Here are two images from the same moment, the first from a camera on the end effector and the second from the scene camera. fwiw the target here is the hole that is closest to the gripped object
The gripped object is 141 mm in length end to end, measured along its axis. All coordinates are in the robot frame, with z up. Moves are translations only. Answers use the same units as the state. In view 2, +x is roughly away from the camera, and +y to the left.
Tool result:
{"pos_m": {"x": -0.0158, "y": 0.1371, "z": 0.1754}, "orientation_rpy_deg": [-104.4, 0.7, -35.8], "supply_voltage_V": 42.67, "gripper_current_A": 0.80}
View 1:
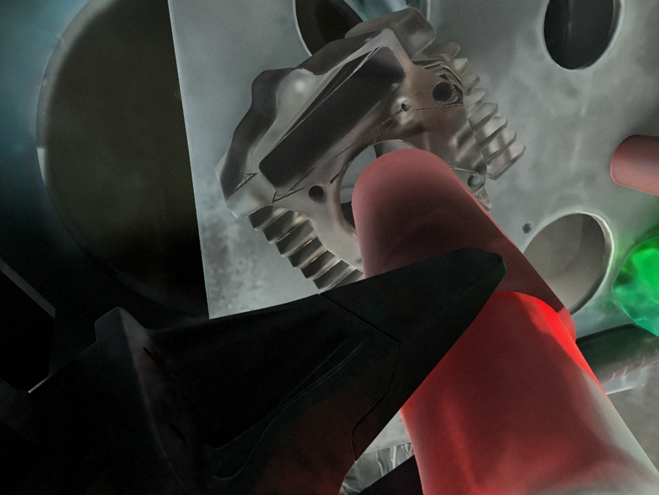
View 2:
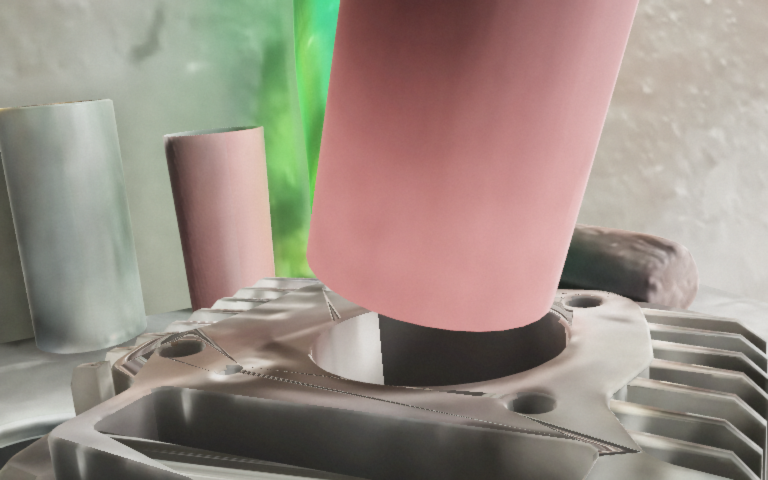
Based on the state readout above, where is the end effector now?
{"x": -0.0158, "y": 0.1371, "z": 0.1754}
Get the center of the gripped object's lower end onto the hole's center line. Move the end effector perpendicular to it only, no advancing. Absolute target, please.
{"x": -0.0170, "y": 0.1365, "z": 0.1754}
